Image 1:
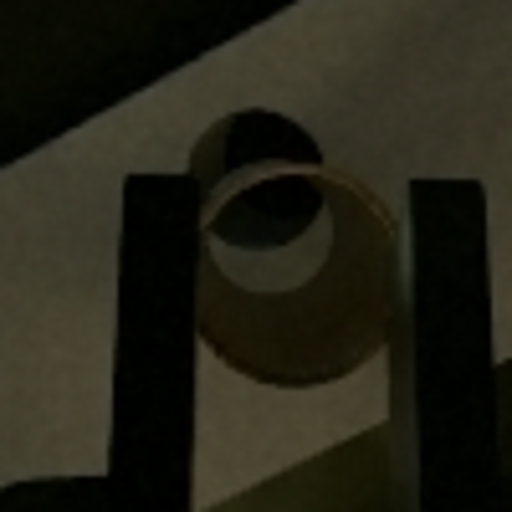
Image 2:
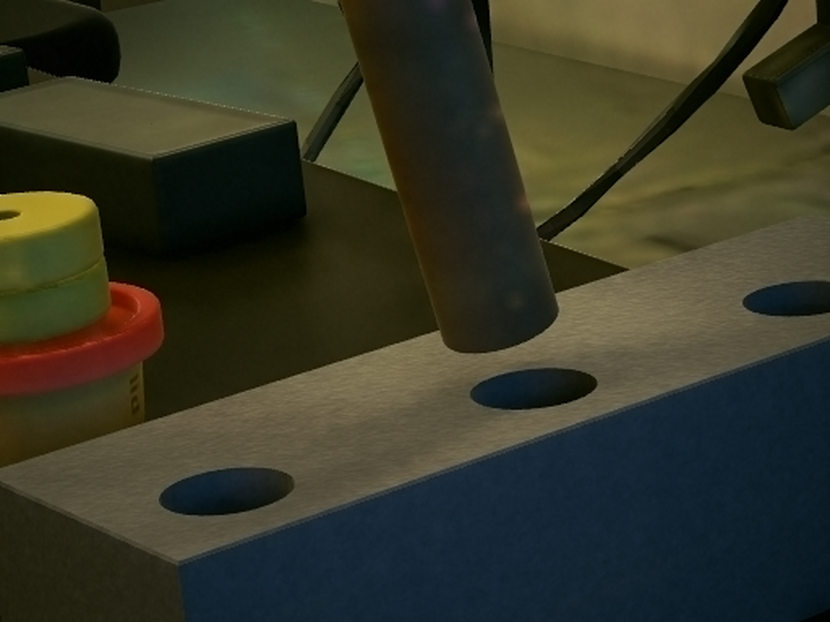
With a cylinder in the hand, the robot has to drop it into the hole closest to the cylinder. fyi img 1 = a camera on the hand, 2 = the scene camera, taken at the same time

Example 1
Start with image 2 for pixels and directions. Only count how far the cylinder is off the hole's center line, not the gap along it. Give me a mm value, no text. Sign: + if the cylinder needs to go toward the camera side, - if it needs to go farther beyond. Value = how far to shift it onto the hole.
6.0

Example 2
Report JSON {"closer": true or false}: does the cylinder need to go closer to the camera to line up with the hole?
{"closer": true}

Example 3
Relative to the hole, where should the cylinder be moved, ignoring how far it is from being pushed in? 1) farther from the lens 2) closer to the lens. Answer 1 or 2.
2

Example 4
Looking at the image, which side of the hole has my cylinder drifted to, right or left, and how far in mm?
Left, 4.8 mm

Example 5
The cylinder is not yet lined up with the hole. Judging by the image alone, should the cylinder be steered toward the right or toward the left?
Toward the right

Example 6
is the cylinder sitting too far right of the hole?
no

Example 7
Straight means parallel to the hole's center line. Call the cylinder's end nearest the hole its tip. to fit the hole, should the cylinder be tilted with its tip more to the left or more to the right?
left

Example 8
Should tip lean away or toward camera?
toward

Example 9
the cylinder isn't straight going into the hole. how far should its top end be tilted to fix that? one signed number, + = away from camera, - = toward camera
+7.8°

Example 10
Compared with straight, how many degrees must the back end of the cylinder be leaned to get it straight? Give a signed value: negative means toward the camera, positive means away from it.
+7.8°
